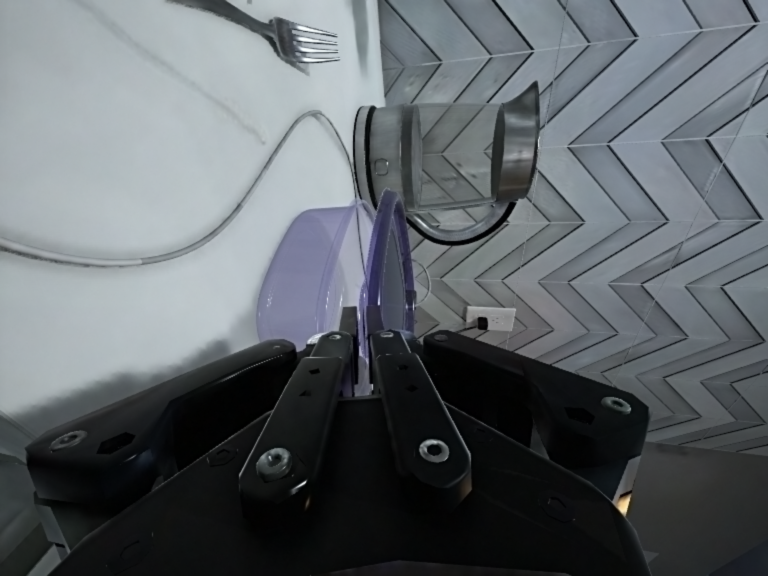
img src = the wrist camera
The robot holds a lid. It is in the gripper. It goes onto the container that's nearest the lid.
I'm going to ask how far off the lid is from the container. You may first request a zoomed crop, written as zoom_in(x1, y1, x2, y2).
zoom_in(120, 90, 550, 520)
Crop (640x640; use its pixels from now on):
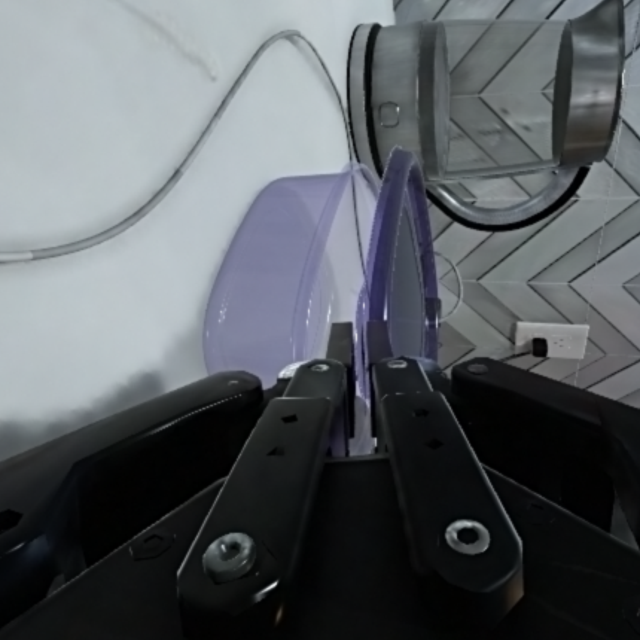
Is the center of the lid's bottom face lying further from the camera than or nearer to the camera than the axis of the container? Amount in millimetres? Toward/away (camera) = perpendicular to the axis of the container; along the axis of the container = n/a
Unclear from this view: probably between 27.0 mm nearer and 13.0 mm nearer. I'd look again from closer, or from another side.
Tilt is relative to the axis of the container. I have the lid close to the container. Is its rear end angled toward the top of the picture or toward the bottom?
Top
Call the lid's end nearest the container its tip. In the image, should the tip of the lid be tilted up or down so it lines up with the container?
up
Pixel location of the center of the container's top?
(366, 318)
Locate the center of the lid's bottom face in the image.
(405, 320)
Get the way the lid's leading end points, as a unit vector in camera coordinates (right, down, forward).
[-0.98, 0.03, 0.20]
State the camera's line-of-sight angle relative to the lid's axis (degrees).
80 degrees
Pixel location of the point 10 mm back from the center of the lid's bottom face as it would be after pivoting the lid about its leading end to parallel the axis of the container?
(422, 321)
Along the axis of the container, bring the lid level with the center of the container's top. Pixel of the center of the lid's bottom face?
(359, 318)
